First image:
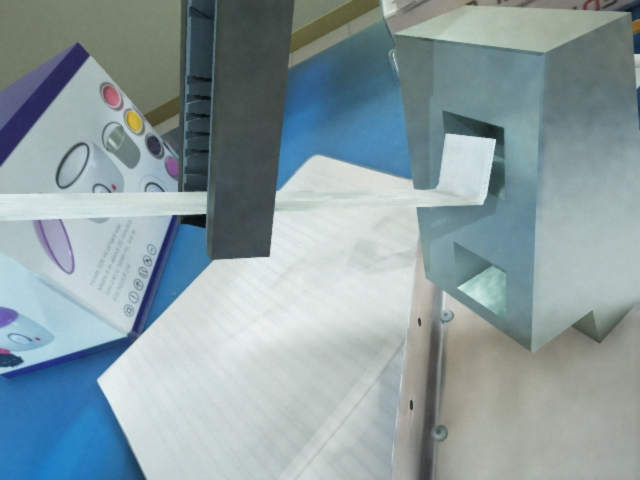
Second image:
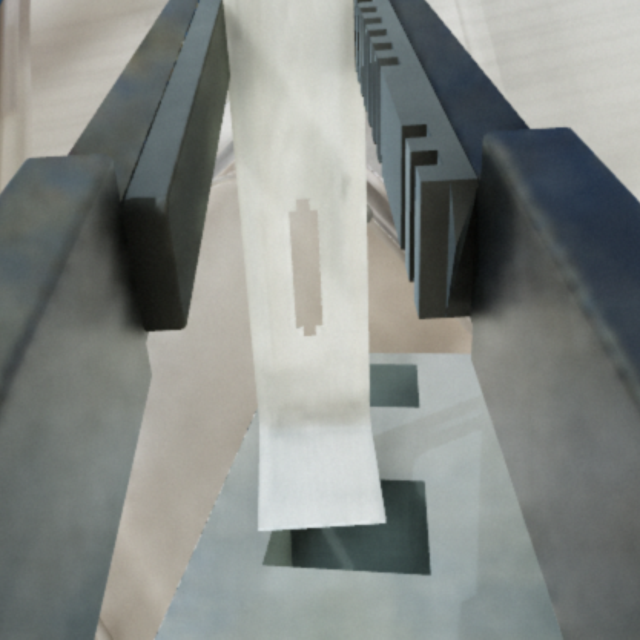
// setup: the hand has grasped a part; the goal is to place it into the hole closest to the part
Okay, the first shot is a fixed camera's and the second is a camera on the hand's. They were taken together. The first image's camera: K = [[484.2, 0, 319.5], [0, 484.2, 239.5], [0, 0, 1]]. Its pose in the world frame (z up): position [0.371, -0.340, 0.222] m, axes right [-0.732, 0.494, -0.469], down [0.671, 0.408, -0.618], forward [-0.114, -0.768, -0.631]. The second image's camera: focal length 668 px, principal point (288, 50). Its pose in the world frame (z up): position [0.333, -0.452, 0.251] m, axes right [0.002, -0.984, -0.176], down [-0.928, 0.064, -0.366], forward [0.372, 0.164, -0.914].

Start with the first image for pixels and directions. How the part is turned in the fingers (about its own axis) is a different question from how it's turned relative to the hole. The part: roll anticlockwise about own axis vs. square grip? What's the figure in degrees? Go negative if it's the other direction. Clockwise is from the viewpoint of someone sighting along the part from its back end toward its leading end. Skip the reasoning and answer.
+1
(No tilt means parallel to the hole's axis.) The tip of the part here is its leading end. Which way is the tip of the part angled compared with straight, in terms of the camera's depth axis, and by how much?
Away from the camera, 12°
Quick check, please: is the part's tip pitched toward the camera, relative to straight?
No
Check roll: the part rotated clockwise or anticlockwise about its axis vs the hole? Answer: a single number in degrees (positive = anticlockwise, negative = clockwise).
+9
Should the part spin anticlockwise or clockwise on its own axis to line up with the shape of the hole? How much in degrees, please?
clockwise, 9 deg
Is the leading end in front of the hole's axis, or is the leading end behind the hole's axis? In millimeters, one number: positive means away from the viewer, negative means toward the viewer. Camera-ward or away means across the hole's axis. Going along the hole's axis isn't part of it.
-4.1
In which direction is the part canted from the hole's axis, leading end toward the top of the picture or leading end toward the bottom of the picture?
down
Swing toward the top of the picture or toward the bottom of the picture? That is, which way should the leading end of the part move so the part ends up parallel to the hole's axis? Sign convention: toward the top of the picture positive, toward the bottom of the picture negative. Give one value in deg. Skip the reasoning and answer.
+21
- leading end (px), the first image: (465, 167)
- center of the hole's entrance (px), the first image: (472, 154)
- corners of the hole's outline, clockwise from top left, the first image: (442, 110), (504, 127), (504, 200), (447, 175)
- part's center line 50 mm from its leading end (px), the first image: (310, 165)
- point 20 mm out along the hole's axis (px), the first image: (421, 181)
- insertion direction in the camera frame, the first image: [0.84, -0.45, 0.30]
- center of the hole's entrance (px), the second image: (350, 519)
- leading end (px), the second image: (318, 471)
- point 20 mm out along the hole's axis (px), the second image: (343, 390)
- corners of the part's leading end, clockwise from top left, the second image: (260, 426), (369, 419), (385, 523), (258, 531)
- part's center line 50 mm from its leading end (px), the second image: (303, 205)
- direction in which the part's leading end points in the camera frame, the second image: [0.05, 0.94, 0.35]
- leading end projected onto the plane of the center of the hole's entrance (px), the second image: (320, 519)
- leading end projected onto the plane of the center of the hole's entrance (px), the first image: (484, 157)
